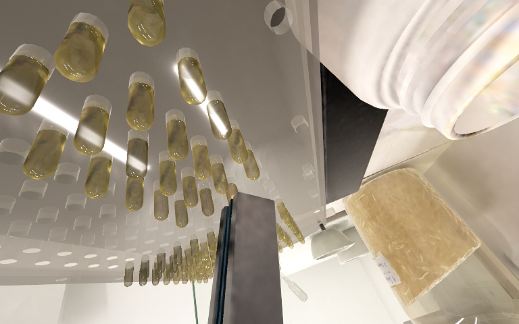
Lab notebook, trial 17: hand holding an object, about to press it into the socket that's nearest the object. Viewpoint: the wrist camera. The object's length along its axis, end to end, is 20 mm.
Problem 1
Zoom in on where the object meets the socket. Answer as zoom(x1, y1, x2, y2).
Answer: zoom(170, 130, 270, 230)
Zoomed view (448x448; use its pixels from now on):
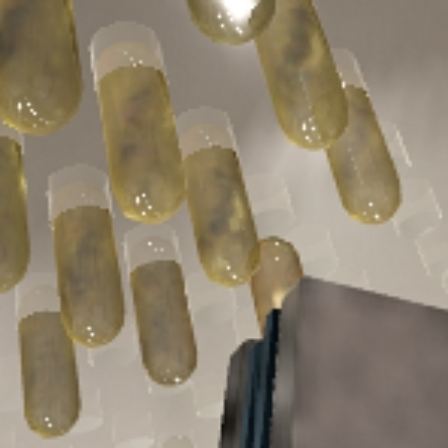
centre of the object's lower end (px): [267, 240]
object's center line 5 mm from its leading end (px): [277, 279]
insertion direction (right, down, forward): [-0.30, -0.78, 0.55]
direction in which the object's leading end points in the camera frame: [-0.29, -0.83, 0.48]
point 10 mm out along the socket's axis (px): [288, 296]
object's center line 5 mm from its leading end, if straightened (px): [277, 277]
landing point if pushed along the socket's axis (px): [259, 208]

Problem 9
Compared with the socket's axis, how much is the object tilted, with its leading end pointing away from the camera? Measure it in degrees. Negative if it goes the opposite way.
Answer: -4.9

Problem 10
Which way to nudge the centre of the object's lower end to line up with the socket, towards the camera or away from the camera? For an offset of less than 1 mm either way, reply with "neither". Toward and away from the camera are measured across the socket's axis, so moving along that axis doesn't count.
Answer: away

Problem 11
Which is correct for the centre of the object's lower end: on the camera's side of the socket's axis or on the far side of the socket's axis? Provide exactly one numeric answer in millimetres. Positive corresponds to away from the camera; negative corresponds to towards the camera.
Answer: -3.9
